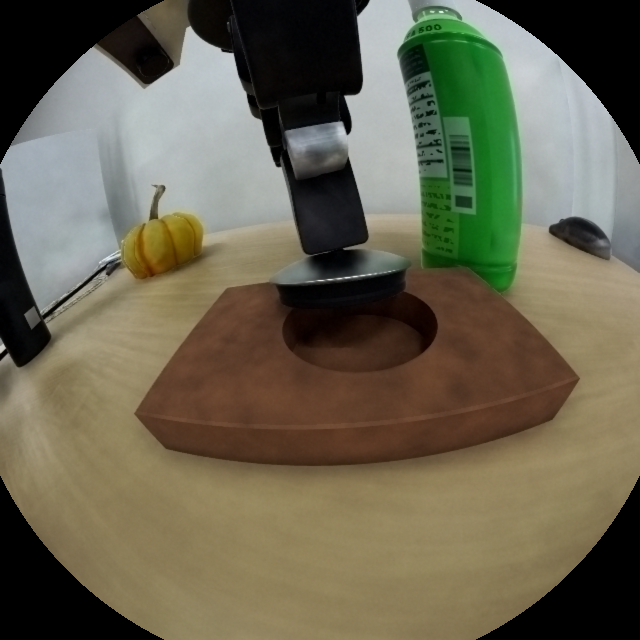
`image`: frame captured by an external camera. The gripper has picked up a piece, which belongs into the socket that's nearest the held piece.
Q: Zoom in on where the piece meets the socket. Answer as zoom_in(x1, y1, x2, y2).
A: zoom_in(260, 220, 540, 500)
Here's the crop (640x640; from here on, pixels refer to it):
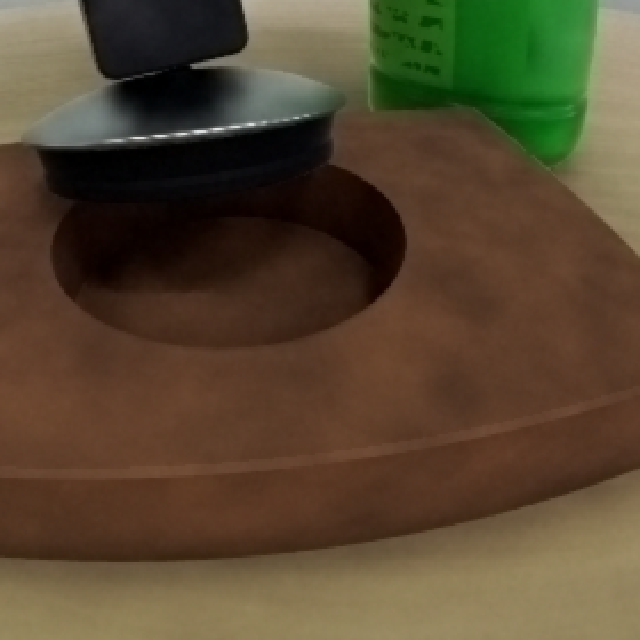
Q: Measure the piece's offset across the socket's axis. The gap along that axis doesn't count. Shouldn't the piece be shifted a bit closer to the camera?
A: Yes
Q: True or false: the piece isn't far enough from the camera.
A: False
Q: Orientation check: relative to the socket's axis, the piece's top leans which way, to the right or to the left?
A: Left
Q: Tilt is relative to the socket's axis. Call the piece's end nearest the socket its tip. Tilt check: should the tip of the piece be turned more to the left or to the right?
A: left
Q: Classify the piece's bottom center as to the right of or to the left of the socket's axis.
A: Left
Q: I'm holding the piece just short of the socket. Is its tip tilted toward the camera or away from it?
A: Toward the camera.
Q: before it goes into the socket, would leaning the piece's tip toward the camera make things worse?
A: yes
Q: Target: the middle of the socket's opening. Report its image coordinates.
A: [227, 222]
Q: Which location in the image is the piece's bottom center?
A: [189, 161]
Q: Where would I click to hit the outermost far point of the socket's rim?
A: [218, 150]
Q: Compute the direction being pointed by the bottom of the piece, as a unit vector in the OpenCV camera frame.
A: [0.14, 0.94, 0.31]
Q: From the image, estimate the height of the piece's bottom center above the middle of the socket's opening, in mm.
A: 5 mm
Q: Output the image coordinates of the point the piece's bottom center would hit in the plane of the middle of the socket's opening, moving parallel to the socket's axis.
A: [191, 190]
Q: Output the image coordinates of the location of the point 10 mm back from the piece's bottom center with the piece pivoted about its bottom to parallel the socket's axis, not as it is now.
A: [183, 101]
